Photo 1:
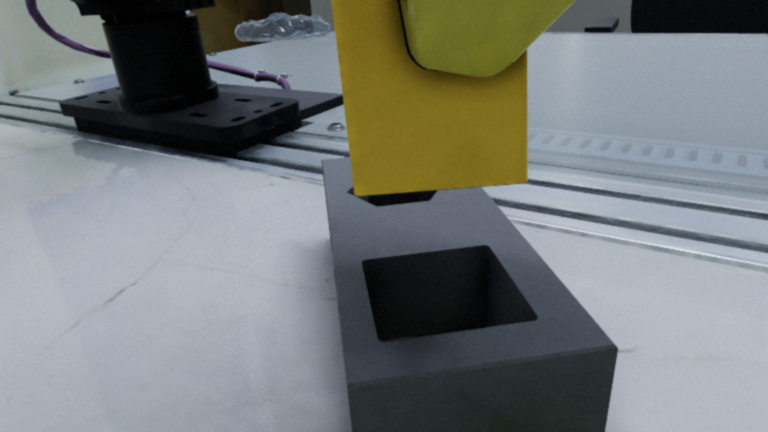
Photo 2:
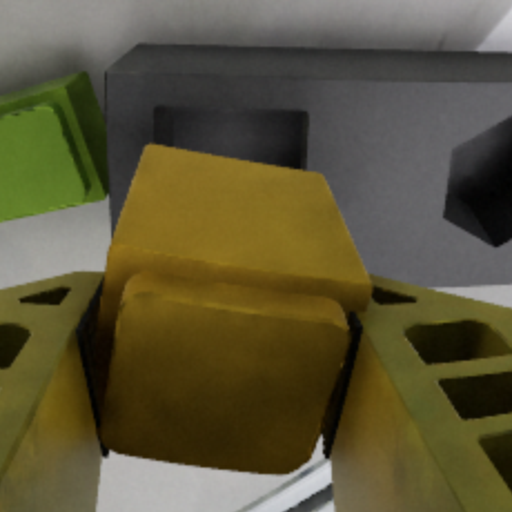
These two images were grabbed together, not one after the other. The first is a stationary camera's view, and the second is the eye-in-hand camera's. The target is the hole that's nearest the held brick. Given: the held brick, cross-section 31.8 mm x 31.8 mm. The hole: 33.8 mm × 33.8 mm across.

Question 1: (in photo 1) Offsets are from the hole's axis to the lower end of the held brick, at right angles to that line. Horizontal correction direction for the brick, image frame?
right

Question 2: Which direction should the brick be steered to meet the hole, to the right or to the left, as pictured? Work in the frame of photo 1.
It should be steered to the right.

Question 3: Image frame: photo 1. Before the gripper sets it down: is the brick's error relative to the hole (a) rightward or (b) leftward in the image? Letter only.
b

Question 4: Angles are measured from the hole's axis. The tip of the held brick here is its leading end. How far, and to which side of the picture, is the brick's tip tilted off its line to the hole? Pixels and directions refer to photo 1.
2° to the right

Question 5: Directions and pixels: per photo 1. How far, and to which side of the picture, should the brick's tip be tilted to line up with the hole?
2° to the left

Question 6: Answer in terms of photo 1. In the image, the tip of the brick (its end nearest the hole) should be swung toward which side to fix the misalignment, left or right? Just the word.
left

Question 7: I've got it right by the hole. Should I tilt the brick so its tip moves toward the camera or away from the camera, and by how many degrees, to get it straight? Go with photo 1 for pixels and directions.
Tip away from the camera, 5°

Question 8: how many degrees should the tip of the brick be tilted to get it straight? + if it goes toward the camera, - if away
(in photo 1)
-5°

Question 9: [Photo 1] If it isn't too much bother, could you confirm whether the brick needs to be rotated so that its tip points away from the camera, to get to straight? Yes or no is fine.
Yes
